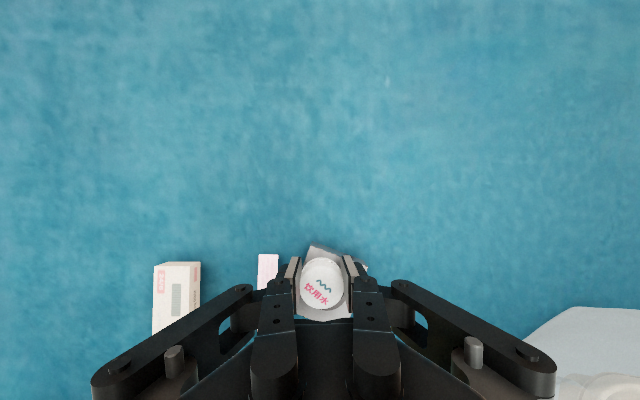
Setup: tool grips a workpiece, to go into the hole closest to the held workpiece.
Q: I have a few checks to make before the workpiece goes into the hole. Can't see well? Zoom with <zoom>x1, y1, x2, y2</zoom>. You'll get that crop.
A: <zoom>260, 210, 380, 330</zoom>
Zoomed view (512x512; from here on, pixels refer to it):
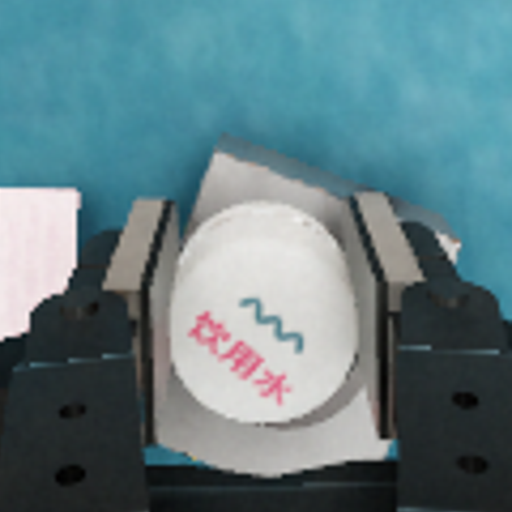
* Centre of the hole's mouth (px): (286, 337)
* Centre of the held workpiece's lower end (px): (261, 287)
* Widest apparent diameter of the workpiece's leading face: 175 px
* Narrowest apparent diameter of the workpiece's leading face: 168 px
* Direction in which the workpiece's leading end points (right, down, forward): [-0.01, -0.08, 1.00]
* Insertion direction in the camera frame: [0.02, 0.05, 1.00]
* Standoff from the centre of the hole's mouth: 0.0043 m
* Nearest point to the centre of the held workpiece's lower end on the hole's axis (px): (286, 346)
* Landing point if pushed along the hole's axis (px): (262, 280)
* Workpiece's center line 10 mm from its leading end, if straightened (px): (260, 307)

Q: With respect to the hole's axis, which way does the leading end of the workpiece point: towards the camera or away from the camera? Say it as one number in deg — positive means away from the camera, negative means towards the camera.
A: -8

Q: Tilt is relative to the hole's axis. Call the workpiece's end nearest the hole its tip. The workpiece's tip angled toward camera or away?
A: toward

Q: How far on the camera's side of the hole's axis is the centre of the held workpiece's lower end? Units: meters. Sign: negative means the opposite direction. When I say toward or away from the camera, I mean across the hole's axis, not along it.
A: 0.0100

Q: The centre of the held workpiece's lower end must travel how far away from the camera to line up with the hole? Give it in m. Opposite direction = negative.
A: 0.0100

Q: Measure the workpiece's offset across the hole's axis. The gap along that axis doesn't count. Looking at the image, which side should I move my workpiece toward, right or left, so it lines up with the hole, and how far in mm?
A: Right, 4.3 mm

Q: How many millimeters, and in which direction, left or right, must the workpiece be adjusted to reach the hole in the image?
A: 4.3 mm, right
